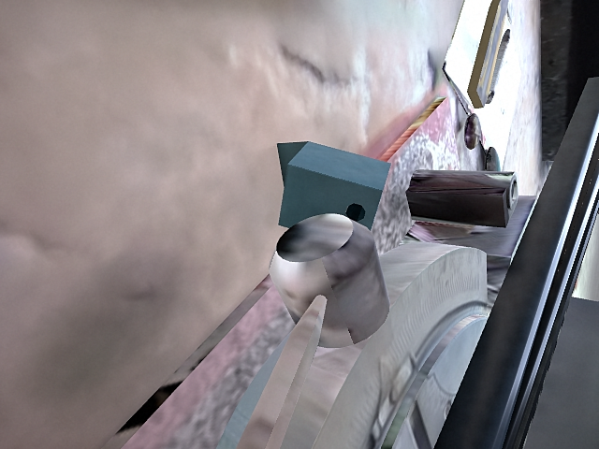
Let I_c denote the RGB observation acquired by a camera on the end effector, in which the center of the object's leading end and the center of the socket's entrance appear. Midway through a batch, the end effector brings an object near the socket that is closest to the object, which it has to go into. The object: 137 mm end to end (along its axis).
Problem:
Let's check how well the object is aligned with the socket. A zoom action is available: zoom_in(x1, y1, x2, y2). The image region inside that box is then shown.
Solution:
zoom_in(180, 180, 430, 430)
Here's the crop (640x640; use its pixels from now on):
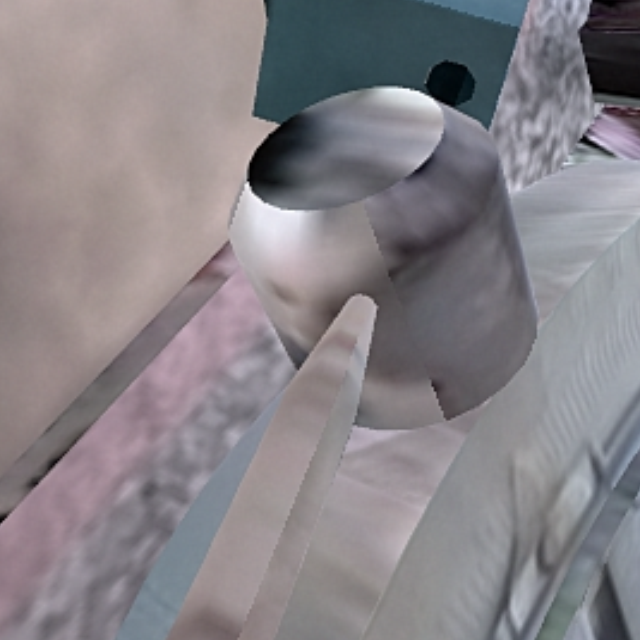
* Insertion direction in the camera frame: [0.30, -0.47, 0.83]
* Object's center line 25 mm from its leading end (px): [307, 436]
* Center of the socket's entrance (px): [450, 83]
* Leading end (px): [362, 306]
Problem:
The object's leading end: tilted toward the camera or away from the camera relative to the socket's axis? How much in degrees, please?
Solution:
4° away
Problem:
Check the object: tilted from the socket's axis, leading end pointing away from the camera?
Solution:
Yes
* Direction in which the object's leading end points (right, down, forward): [0.29, -0.41, 0.87]
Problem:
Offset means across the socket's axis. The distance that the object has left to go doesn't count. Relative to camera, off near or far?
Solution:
Near
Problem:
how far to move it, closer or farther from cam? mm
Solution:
farther, 2.7 mm
